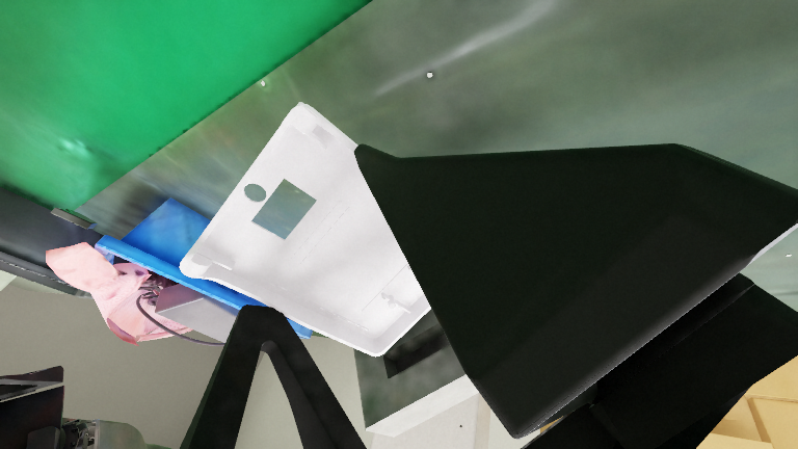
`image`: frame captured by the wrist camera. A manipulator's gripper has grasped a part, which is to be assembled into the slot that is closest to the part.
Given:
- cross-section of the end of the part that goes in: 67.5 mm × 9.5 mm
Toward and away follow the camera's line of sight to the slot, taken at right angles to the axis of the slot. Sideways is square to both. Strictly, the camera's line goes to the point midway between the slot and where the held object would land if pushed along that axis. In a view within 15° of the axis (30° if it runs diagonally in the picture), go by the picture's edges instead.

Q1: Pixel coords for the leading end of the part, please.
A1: (426, 303)
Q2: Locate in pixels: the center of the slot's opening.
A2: (445, 332)
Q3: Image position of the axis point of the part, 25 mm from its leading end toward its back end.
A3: (384, 277)
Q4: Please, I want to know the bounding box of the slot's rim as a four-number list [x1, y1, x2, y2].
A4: [382, 284, 518, 379]
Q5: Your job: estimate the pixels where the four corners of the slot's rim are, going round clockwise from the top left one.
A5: (382, 355), (504, 284), (518, 305), (388, 379)
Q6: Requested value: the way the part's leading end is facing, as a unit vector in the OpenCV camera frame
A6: [0.72, 0.53, 0.44]
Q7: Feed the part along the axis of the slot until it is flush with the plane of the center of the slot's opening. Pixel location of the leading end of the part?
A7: (444, 319)
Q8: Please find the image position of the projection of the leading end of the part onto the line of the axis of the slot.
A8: (426, 316)
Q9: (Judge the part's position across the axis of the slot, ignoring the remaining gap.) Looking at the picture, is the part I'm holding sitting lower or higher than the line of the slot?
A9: higher
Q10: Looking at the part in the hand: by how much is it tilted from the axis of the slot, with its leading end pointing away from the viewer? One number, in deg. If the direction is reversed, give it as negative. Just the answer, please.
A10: -14
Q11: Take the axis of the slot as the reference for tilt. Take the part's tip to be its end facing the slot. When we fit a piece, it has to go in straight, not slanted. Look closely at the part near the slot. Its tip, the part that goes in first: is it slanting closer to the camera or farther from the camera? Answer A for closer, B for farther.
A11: A
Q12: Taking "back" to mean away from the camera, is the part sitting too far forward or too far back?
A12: too far back
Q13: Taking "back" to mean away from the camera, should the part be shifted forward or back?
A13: forward
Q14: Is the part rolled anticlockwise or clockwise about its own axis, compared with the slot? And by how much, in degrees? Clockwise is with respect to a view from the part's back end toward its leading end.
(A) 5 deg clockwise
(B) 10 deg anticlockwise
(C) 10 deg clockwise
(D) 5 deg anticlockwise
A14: D
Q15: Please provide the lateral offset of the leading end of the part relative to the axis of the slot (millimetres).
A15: 6 mm
